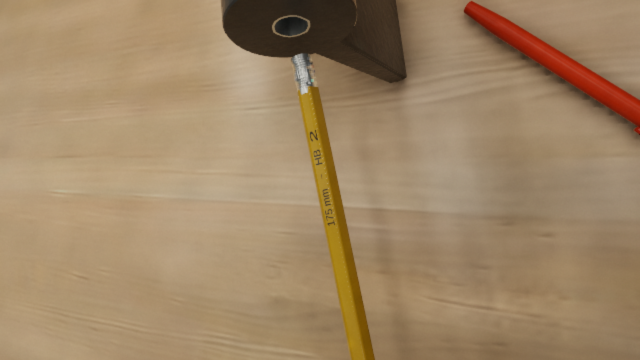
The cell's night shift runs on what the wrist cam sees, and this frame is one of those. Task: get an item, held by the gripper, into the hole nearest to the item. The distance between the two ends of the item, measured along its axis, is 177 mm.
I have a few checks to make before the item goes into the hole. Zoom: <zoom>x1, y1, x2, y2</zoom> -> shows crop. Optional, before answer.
<zoom>220, 0, 380, 160</zoom>
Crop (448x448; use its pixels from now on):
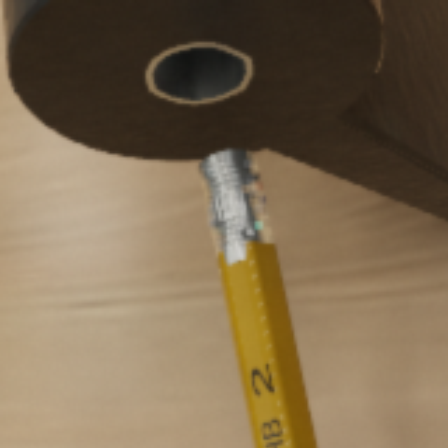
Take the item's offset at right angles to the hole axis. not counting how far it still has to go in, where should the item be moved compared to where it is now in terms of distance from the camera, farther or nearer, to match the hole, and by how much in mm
nearer, 5.4 mm
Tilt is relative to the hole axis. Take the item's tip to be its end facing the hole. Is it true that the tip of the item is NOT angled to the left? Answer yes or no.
no
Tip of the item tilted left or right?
Left
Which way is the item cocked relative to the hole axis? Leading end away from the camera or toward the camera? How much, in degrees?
0°
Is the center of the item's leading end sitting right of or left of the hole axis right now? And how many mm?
right, 2.2 mm
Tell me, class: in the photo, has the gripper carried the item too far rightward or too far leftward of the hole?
It has carried it too far rightward.
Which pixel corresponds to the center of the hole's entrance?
[199, 74]
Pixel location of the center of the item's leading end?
[226, 164]
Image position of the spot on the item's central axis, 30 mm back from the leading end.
[273, 391]
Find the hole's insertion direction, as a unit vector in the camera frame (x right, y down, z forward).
[-0.11, -0.99, 0.12]
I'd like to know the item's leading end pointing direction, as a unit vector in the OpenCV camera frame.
[-0.20, -0.97, 0.13]
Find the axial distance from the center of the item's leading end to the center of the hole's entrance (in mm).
9.2 mm
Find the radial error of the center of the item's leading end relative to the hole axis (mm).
5.8 mm
